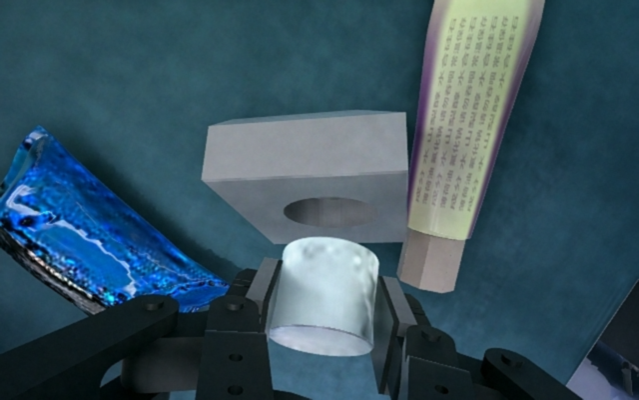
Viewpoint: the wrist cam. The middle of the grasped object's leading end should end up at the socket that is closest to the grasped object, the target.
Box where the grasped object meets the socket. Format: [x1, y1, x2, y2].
[210, 150, 460, 400]
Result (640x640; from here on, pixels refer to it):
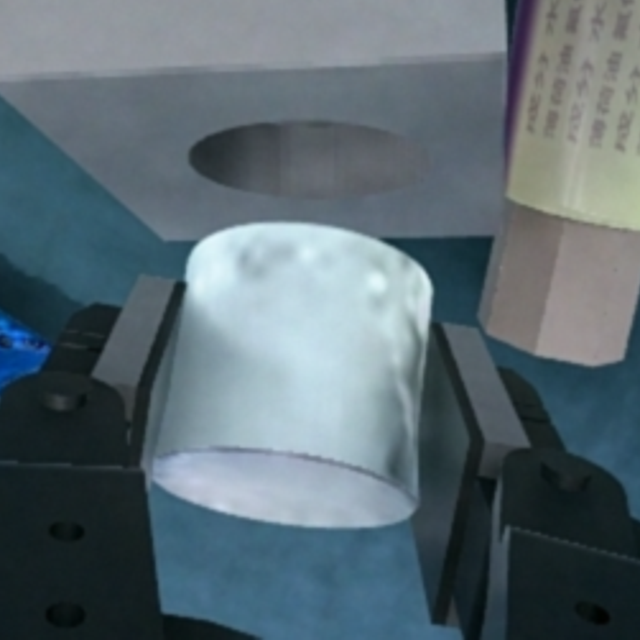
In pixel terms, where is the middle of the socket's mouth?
(310, 163)
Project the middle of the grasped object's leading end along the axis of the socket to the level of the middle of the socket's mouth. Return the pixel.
(311, 163)
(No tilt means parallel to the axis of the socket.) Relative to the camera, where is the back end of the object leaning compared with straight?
Toward the camera
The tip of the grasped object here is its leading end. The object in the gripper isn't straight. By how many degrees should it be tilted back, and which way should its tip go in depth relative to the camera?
13°, tip toward the camera
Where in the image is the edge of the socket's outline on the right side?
(433, 166)
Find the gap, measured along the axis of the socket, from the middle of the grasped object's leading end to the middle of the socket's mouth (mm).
17.1 mm
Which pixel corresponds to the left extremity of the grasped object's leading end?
(188, 264)
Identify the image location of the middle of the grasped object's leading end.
(309, 278)
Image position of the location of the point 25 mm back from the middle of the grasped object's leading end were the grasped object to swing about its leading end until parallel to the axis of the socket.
(305, 464)
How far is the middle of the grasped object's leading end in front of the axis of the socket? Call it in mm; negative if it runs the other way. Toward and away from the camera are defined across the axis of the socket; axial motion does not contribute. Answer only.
0.4
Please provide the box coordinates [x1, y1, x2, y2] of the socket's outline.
[188, 121, 433, 198]
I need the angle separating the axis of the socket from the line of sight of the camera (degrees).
72 deg
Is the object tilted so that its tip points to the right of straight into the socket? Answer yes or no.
yes
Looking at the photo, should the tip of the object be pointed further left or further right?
It should be pointed further left.
